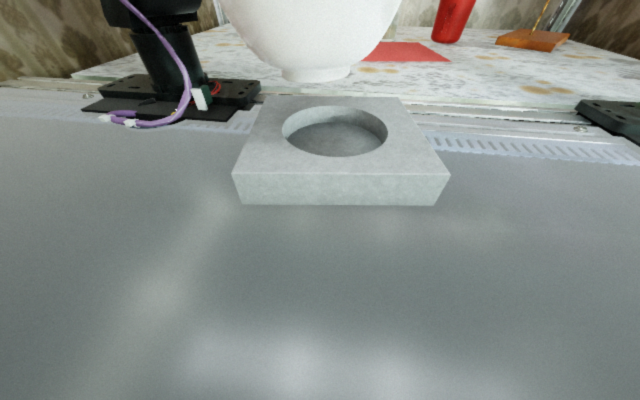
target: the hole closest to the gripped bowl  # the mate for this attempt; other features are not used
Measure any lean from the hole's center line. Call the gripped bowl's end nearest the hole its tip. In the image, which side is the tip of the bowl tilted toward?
Right

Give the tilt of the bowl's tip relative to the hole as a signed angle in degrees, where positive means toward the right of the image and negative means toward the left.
+3°

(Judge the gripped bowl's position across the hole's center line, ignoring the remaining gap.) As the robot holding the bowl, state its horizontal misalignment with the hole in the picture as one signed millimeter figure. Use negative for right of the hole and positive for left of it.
+16.1 mm

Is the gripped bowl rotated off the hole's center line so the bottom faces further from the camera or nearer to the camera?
nearer

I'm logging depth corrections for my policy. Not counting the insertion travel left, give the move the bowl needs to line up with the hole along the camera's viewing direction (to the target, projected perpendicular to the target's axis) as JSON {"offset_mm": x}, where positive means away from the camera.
{"offset_mm": -11.6}
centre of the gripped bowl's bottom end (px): (315, 74)
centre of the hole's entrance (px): (334, 127)
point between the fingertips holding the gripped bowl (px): (306, 13)
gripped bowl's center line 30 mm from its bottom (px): (312, 21)
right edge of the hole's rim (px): (387, 128)
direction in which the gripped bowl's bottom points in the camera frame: [0.04, 0.74, 0.67]
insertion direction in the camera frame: [-0.01, 0.70, 0.72]
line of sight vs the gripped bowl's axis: 78°
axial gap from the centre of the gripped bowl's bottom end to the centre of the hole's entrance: 35.5 mm
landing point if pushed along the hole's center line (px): (315, 120)
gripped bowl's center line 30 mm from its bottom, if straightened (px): (315, 22)
